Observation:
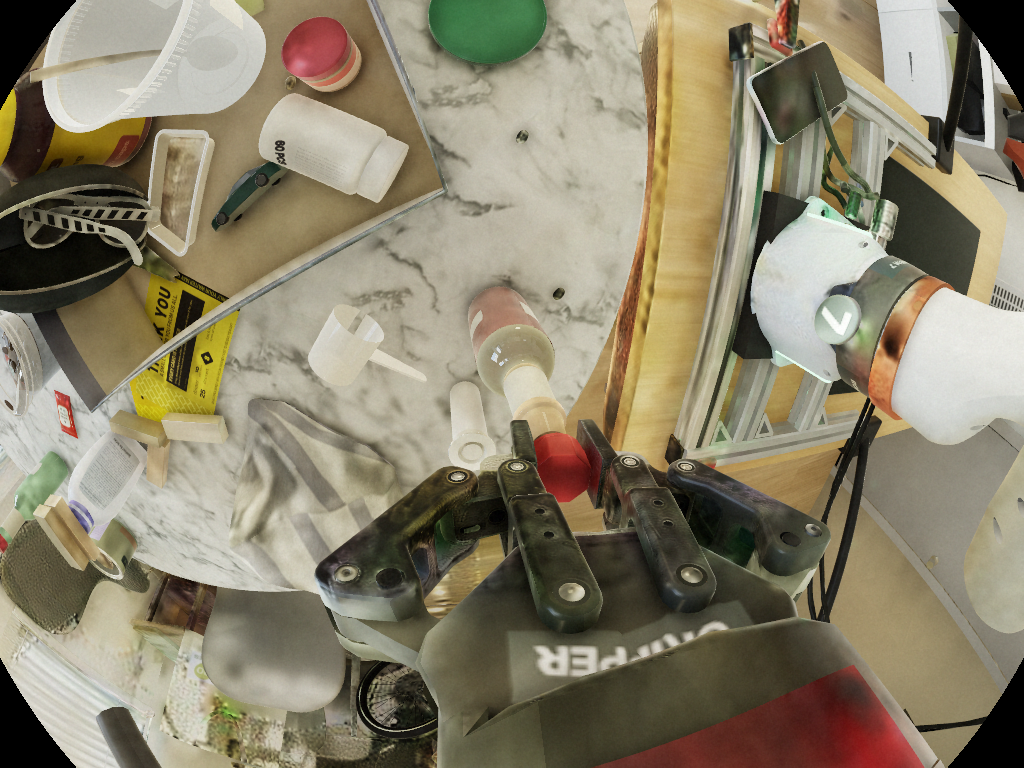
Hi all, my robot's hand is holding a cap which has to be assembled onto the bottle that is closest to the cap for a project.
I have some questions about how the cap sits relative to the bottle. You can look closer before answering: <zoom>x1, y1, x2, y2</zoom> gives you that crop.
<zoom>480, 340, 630, 490</zoom>
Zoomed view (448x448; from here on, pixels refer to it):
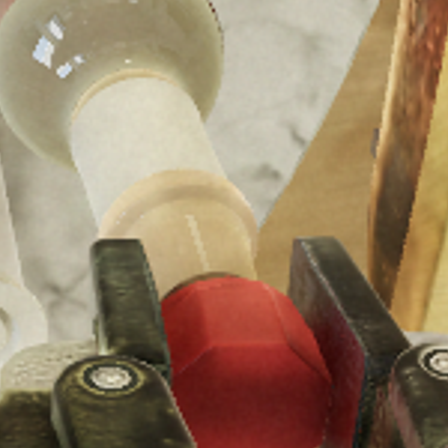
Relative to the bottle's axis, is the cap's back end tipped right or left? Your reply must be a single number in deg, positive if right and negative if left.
-3.4
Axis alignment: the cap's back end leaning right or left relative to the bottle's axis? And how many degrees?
left, 3.4 degrees
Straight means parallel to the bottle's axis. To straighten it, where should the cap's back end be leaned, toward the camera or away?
It should be leaned away from the camera.
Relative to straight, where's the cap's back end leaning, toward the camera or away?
It's leaning toward the camera.
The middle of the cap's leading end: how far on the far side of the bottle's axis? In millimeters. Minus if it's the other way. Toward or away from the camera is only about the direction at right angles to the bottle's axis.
-8.3
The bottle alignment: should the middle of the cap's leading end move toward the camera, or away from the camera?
away
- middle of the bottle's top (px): (207, 319)
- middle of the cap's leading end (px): (221, 350)
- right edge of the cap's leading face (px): (305, 320)
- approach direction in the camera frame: [-0.16, -0.49, 0.86]
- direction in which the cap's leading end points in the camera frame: [-0.08, -0.43, 0.90]
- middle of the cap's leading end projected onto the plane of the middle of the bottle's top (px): (193, 279)
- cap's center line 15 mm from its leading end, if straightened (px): (250, 425)
